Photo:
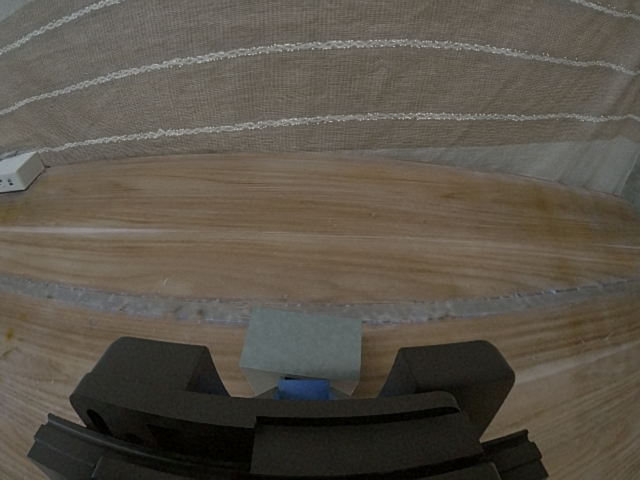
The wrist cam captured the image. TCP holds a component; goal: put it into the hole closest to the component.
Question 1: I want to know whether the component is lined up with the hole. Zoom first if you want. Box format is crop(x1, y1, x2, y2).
crop(260, 320, 380, 440)
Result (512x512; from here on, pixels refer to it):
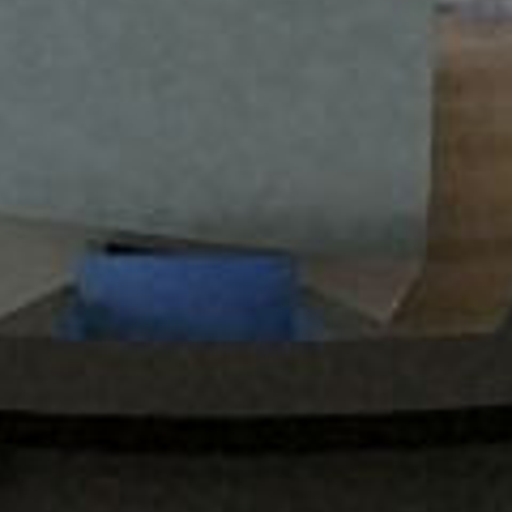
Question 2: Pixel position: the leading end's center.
(188, 281)
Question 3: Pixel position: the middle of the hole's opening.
(189, 280)
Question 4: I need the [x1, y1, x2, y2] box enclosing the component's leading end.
[78, 252, 296, 304]
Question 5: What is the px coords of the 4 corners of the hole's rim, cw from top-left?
(85, 238), (294, 264), (280, 314), (97, 291)
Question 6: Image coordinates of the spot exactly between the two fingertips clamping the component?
(179, 313)
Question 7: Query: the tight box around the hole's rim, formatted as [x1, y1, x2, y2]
[85, 238, 294, 314]
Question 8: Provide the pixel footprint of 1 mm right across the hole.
7.3
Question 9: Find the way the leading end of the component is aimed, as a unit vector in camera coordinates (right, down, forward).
[-0.02, -0.73, 0.68]
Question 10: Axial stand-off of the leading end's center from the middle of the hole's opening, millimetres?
4 mm
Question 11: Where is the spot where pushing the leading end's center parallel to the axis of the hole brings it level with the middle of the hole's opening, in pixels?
(192, 251)
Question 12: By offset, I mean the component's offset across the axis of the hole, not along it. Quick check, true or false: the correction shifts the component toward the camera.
False
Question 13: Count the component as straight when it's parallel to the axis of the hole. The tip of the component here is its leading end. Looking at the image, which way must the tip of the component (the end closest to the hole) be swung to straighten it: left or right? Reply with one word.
right
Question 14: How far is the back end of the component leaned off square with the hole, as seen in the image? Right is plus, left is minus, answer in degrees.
7°
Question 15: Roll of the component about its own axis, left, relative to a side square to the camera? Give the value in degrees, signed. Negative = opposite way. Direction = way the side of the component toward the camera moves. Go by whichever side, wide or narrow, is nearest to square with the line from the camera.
1
